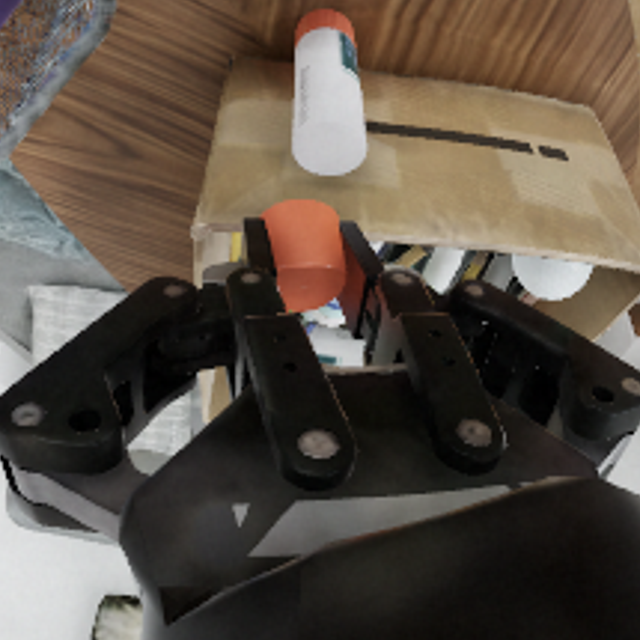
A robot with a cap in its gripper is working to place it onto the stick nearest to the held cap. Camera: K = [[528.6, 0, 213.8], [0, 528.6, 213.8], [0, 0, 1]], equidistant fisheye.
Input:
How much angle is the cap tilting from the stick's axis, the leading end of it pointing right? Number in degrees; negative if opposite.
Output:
-6
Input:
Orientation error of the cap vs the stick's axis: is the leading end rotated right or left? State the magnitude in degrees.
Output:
6° left
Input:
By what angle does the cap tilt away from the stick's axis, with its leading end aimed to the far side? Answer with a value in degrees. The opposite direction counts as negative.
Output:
1
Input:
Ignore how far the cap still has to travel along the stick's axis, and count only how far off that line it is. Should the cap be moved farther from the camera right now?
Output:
No
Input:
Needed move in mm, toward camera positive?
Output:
9 mm
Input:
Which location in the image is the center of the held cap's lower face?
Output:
(298, 227)
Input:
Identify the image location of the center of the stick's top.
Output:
(329, 149)
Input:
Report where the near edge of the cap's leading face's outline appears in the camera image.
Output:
(297, 198)
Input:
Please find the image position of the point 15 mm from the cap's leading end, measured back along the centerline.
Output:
(301, 264)
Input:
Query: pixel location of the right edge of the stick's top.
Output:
(367, 150)
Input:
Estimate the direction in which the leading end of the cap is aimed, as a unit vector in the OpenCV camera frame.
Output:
[0.03, -0.76, 0.65]
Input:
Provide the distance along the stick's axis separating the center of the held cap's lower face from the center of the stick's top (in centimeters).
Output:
2.8
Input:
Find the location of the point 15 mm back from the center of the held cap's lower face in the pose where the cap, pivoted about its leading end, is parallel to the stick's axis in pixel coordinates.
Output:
(296, 264)
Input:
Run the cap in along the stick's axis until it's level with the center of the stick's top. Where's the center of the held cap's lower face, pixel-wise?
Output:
(300, 167)
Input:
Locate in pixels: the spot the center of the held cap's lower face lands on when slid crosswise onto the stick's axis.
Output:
(330, 210)
